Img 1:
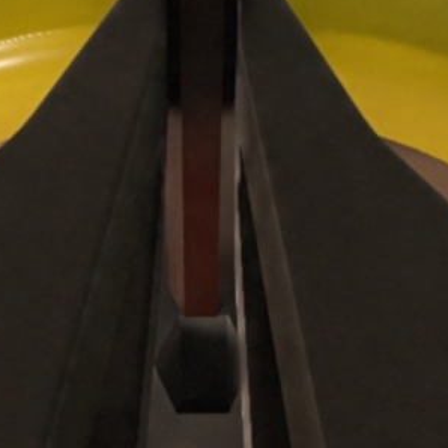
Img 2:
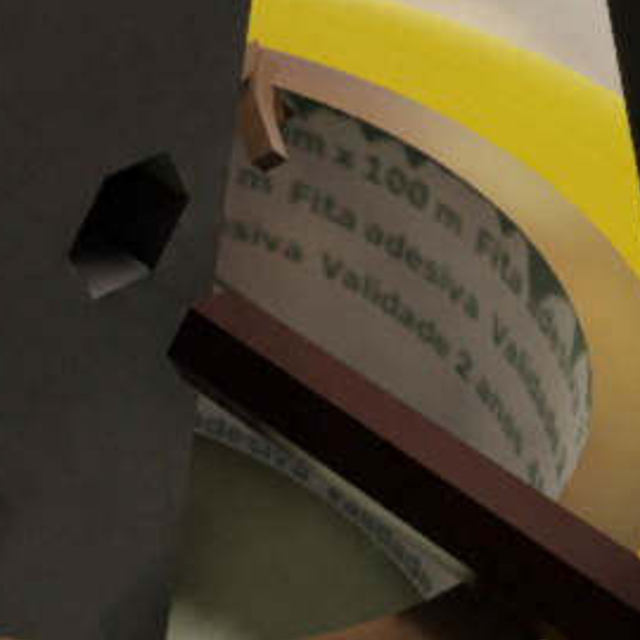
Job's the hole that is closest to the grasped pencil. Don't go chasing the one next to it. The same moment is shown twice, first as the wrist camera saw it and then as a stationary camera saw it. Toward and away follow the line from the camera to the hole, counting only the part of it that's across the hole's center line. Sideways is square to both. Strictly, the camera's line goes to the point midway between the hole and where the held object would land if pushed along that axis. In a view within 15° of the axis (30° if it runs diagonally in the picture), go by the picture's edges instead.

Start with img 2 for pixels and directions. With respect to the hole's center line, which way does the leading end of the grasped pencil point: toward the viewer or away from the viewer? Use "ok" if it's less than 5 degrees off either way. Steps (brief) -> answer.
Leading end at (204, 333)
30 mm back along its center line: (565, 581)
If it were straight, that would be at (567, 585)
The difference has a component of 3.9 px toward the viewer
At about 6.28 px/mm, that's 3.9 / 6.28 = 0.6 mm
Its tail end leans asin(0.6 / 30) = 1° that way, so its leading end points away from the viewer
So: ok
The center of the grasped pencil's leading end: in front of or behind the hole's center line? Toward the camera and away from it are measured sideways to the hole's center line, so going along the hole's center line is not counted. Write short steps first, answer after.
Img 2: leading end at (204, 333), hole at (129, 225)
Img 1: leading end at (201, 288), hole at (202, 362)
Let g be the gap along the axis, d the offset away from img 2's camera, and s the offset downward in img 2
s ≈ 3.4 mm
In img 2 it looks 8.6 mm out along the axis: 0.83 g + 0.56 d - 0.01 s = 8.6
In img 1 it looks -0.1 mm across the axis (right is positive): -0.69 d + 0.73 s = -0.1
Solving: g = 7.9 mm, d = 3.7 mm
So: Behind
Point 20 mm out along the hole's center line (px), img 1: (201, 281)
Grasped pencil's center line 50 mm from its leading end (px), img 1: (202, 38)
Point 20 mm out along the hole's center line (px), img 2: (345, 368)
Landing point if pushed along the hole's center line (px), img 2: (126, 278)
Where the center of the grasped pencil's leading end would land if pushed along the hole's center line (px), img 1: (201, 319)
